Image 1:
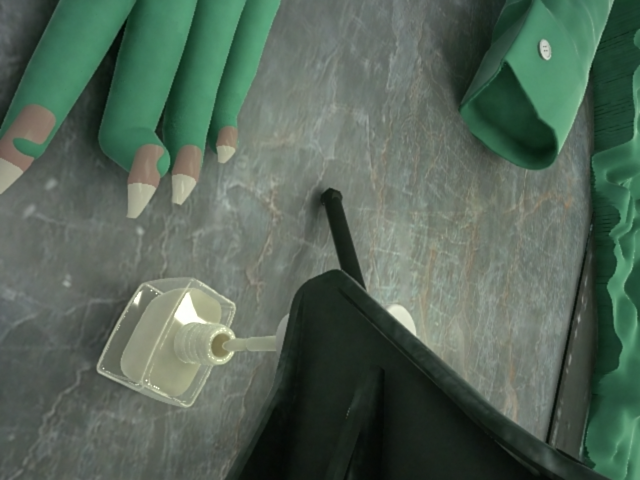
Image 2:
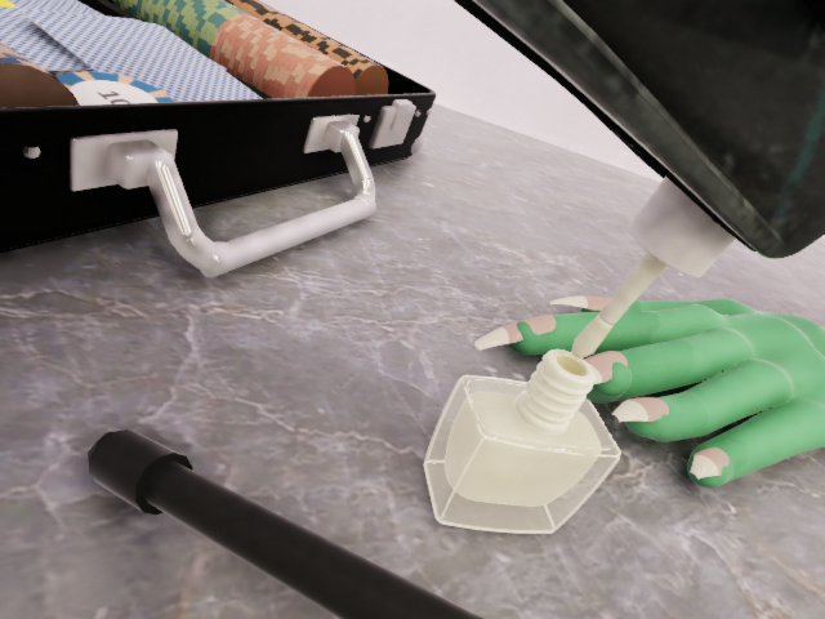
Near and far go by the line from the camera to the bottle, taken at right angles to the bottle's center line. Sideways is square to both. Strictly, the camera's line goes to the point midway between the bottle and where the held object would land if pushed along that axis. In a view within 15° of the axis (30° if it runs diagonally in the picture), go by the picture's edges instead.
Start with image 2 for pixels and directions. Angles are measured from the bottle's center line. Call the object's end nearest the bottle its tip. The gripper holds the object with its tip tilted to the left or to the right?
The tip is tilted to the left.

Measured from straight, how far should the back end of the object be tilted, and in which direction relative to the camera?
3°, toward the camera
